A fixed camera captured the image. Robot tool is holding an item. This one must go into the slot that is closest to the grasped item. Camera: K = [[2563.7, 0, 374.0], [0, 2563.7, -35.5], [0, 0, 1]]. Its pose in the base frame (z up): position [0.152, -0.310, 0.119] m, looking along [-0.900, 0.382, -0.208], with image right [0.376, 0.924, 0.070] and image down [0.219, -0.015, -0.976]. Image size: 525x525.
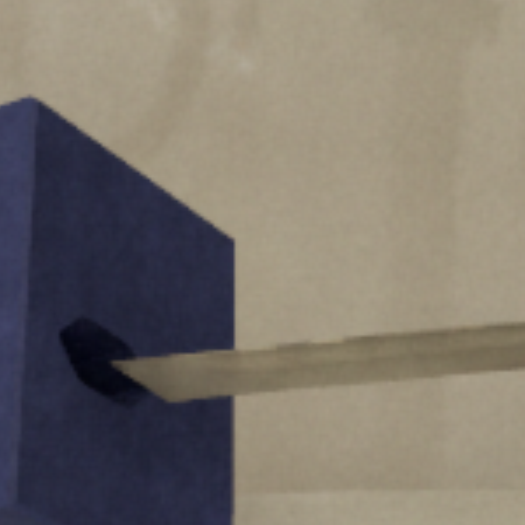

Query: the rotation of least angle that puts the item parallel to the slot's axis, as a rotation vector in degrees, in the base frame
[4, -6, 3]
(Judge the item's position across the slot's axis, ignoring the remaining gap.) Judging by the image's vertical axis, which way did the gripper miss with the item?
Down
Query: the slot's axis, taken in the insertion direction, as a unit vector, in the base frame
[-0.63, -0.65, -0.43]
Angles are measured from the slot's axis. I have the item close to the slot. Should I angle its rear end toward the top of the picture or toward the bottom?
Top
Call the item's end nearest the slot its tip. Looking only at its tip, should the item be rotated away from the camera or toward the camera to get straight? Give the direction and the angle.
Toward the camera, 2°
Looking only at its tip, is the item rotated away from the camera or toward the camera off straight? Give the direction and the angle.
Away from the camera, 2°
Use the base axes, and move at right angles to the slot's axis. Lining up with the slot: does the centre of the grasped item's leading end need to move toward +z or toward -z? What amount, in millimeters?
+z, 2.0 mm
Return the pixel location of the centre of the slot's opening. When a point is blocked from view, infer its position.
[105, 363]
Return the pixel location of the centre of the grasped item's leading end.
[140, 382]
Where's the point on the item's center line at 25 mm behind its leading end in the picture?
[418, 355]
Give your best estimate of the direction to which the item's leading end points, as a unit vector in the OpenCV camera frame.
[-0.88, 0.15, 0.45]
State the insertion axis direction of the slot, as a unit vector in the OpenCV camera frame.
[-0.87, 0.29, 0.41]
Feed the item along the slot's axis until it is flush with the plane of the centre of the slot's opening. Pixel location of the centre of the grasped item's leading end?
[115, 388]
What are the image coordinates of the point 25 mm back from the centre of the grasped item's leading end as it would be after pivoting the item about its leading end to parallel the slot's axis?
[414, 308]
